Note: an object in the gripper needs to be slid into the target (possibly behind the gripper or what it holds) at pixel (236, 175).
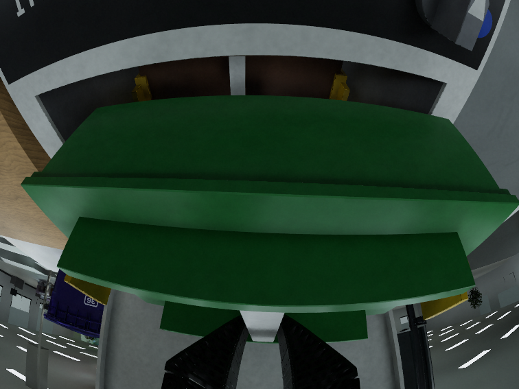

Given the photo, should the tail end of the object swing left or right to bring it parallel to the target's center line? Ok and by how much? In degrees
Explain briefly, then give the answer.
Leading end at [269, 200]
50 mm back along its center line: [265, 271]
If it were straight, that would be at [273, 274]
The difference has a component of 8.5 px left
At about 1.82 px/mm, that's 8.5 / 1.82 = 4.7 mm
Its tail end leans asin(4.7 / 50) = 5° that way, so its leading end points right
Answer: right, 5°
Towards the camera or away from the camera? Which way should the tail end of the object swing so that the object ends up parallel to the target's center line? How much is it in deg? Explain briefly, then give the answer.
If it were straight, the object would be seen about 56° from end-on
It's seen about 50° from end-on
Its tail end leans 56 - 50 = 6° towards the camera, so its leading end points away from the camera
Answer: away, 6°
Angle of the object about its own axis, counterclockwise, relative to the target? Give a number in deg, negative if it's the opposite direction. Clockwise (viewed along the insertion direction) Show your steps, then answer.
Across its leading end, its midline runs from [138, 194] to [401, 204]
Matched to the target, that would run from [136, 192] to [400, 206]
So it's rolled about 1° counterclockwise
Answer: 1
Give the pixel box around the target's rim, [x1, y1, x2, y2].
[34, 83, 447, 230]
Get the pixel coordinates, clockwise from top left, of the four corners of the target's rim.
[34, 95], [447, 83], [359, 226], [130, 230]
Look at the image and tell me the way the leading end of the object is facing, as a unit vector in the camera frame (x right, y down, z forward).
[0.05, -0.75, 0.66]
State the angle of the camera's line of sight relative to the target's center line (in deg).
50°
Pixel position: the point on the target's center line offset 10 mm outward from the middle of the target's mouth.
[236, 187]
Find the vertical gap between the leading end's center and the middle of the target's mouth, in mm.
21.4 mm
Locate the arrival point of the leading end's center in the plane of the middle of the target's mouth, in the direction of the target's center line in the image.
[267, 175]
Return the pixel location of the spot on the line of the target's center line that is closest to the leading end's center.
[235, 201]
